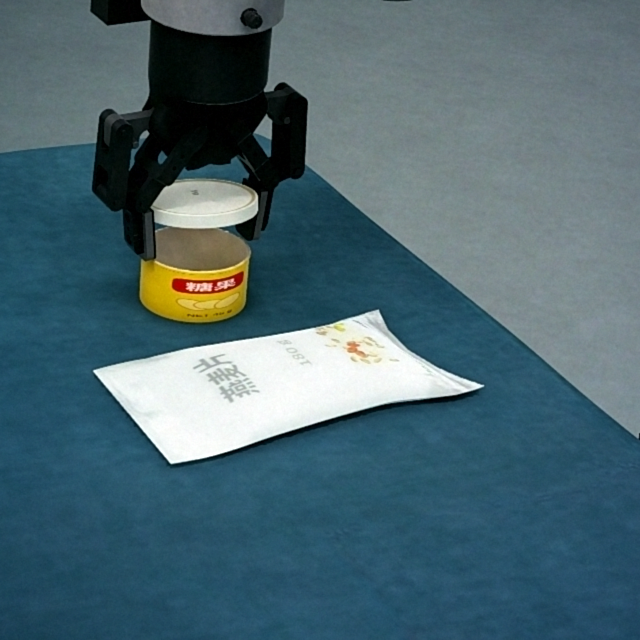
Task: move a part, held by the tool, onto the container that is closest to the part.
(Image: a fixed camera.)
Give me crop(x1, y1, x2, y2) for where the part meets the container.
crop(110, 150, 320, 360)
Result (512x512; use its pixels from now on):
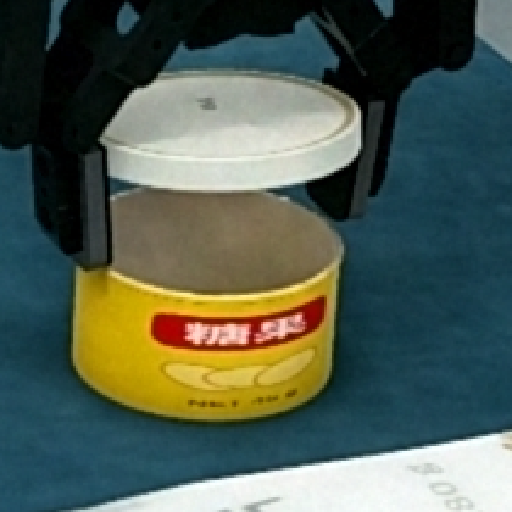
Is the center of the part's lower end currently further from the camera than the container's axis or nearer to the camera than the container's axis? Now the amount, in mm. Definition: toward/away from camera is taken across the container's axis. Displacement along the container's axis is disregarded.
1 mm nearer
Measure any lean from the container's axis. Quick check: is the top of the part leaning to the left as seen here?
Yes.
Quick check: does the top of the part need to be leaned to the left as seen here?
No.
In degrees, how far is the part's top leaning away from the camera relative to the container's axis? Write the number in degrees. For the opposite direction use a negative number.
5.8
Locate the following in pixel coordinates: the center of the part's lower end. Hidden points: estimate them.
(218, 145)
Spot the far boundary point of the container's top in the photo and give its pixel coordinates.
(213, 181)
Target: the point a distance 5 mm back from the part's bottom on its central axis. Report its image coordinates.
(218, 127)
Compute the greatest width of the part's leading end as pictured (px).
283
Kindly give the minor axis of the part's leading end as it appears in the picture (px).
90
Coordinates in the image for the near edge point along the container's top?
(205, 297)
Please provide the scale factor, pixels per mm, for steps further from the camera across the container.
1.6
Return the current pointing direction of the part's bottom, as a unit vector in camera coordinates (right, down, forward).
[-0.01, 0.93, 0.37]
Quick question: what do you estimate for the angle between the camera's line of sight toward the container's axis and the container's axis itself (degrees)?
64.4
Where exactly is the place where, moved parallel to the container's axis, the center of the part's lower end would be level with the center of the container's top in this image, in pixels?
(212, 239)
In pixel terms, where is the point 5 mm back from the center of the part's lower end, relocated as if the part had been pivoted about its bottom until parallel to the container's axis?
(219, 127)
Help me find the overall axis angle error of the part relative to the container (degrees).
7.1
